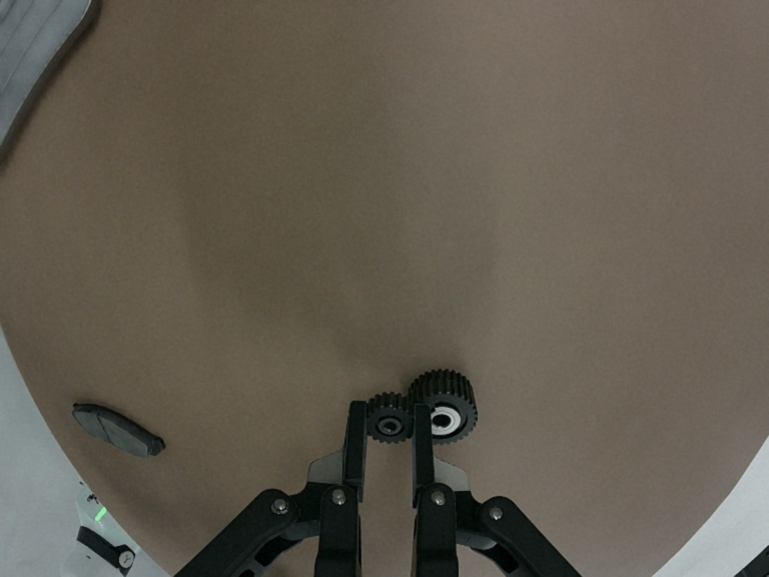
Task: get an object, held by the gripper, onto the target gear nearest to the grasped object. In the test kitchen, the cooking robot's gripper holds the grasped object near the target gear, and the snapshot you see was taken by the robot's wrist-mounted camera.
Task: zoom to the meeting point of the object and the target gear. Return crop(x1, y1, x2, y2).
crop(270, 240, 530, 500)
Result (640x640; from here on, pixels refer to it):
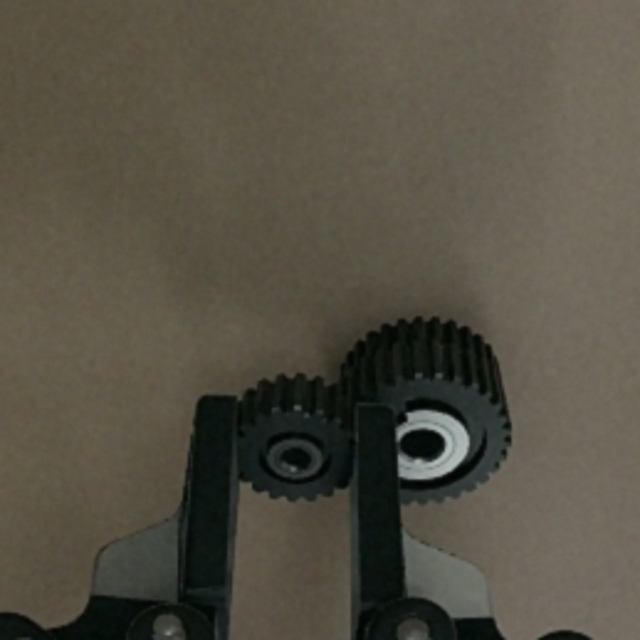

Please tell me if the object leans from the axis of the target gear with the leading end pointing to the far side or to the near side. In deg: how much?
far side, 0.4°

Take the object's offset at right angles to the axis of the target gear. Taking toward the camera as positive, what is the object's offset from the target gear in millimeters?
6.0 mm

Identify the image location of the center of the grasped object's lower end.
[297, 421]

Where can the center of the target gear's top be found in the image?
[421, 446]

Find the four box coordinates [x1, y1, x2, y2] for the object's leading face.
[233, 371, 362, 467]

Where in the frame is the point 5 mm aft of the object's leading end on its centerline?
[296, 440]

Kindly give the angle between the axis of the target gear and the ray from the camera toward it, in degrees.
43.1°

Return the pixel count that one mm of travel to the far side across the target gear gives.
4.1

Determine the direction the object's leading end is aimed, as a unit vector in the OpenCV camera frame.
[0.07, -0.35, 0.93]

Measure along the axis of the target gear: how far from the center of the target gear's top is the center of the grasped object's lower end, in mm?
0.4 mm

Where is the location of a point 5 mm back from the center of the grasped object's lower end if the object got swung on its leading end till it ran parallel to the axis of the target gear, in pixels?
[295, 440]

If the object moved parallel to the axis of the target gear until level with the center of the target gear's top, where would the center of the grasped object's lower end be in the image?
[298, 420]
